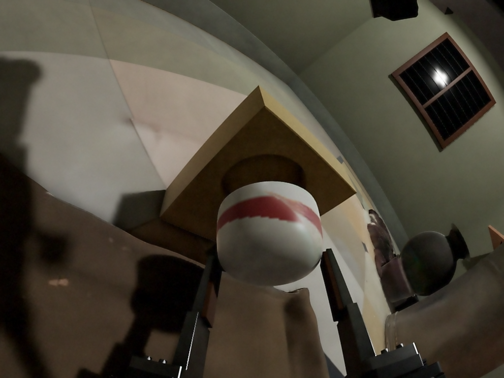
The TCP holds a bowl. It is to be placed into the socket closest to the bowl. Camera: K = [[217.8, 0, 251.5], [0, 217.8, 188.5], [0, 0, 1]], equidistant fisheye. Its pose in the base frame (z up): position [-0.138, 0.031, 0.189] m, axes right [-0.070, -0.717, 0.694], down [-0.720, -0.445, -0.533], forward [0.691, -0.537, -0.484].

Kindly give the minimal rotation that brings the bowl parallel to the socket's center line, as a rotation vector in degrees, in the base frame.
[0, 2, 2]
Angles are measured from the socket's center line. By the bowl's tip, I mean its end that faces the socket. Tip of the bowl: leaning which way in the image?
Right
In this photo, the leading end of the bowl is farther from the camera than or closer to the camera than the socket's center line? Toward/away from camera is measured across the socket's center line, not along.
closer
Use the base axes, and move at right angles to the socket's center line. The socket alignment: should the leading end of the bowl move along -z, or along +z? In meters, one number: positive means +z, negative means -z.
-0.0021
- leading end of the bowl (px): (268, 216)
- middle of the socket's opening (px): (263, 189)
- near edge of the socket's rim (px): (258, 154)
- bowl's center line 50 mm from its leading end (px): (272, 276)
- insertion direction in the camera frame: [-0.07, -0.72, 0.69]
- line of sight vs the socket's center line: 47 deg
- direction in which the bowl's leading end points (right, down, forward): [-0.01, -0.72, 0.69]
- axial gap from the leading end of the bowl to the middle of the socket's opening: 0.0322 m
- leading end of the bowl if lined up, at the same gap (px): (268, 218)
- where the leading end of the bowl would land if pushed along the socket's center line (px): (263, 186)
